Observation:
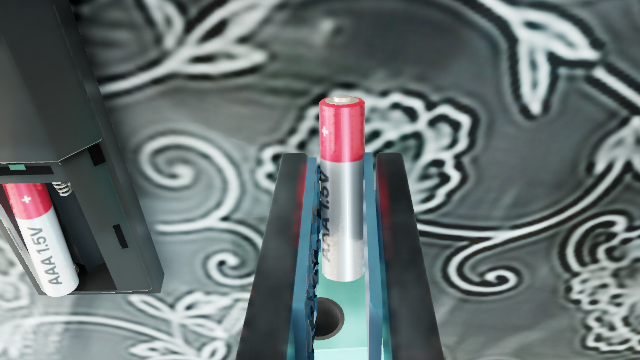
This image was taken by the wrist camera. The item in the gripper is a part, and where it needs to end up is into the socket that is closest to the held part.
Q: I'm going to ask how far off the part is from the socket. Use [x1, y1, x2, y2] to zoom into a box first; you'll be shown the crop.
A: [200, 60, 500, 360]
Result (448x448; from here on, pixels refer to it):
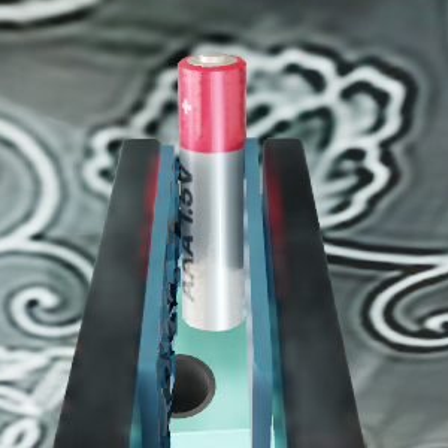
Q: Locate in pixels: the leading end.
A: (213,319)
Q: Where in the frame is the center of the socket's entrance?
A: (178,385)
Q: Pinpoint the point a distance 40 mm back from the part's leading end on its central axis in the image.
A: (212,81)
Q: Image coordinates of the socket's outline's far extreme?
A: (177,359)
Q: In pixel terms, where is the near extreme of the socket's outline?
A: (178,413)
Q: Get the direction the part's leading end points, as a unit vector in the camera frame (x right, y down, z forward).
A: [0.02, 0.94, 0.34]
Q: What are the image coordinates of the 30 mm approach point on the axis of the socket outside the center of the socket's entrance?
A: (170,278)
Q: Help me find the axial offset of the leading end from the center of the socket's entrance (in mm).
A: 20.1 mm
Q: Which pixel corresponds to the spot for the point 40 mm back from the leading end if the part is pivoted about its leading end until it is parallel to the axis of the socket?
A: (210,140)
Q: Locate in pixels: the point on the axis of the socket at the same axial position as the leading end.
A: (173,317)
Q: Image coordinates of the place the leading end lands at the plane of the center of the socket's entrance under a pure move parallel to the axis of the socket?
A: (215,387)
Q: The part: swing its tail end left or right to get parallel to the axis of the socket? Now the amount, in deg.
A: left, 1.4 degrees
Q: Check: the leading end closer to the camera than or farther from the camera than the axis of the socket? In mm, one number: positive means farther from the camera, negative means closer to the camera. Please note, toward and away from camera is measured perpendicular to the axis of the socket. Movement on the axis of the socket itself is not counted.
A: -0.8
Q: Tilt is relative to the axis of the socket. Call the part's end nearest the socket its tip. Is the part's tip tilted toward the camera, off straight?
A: Yes.
